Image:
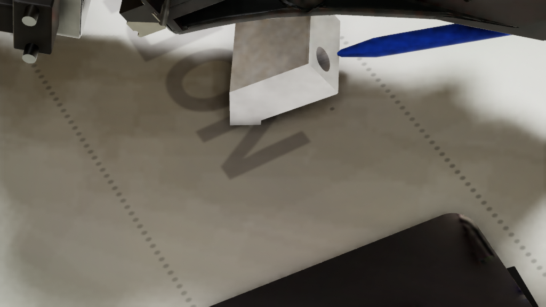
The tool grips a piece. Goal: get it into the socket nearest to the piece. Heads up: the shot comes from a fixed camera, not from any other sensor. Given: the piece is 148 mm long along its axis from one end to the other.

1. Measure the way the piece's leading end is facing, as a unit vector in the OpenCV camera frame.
[-0.93, 0.14, 0.34]

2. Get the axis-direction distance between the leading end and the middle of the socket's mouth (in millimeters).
5

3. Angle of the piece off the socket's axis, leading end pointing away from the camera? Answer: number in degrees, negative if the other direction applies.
-8

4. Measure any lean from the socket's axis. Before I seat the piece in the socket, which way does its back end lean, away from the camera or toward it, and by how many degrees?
Away from the camera, by 8 degrees.

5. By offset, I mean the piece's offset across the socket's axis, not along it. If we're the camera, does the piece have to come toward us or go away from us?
toward us

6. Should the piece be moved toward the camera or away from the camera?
toward the camera

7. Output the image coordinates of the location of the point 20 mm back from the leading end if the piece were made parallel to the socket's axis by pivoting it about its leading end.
(393, 33)

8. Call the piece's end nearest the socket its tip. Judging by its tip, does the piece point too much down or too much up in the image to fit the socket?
up

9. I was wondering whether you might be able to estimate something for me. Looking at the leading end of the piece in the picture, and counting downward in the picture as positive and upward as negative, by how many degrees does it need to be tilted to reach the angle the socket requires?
+10°

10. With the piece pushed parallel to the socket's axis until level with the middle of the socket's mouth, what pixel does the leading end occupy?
(325, 58)

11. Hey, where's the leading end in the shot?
(337, 54)

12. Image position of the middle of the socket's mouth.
(323, 59)
